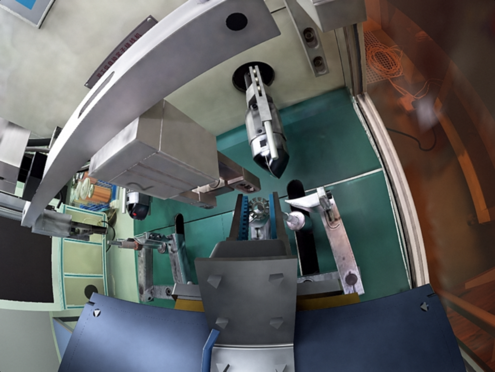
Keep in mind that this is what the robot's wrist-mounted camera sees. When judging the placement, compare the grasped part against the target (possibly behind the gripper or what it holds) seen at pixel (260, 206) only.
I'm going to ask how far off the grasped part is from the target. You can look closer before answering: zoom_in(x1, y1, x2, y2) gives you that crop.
zoom_in(220, 150, 320, 250)
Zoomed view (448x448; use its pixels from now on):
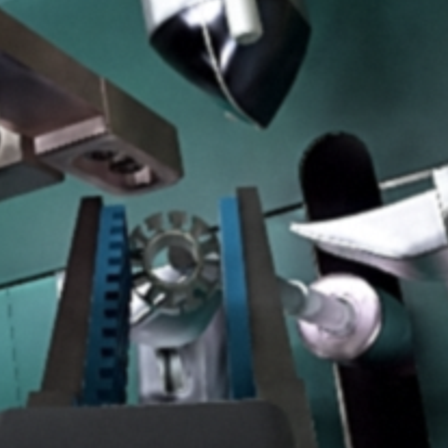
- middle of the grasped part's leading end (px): (174, 267)
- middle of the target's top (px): (181, 252)
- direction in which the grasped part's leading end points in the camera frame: [0.08, 0.25, 0.96]
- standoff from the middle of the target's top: 5.0 mm
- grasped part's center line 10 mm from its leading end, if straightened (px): (151, 259)
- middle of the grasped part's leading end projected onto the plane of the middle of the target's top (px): (185, 271)
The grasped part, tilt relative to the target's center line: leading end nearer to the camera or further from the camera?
further
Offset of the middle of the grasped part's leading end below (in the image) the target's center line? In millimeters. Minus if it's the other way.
3.1
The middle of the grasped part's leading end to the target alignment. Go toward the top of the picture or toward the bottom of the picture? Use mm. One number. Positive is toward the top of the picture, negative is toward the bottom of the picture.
3.1
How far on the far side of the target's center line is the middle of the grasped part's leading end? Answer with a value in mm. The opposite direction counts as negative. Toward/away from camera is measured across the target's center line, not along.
-2.2
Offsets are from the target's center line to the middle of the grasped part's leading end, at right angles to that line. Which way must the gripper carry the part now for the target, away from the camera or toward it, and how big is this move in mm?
Away from the camera, 2.2 mm.
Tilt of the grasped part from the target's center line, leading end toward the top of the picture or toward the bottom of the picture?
down
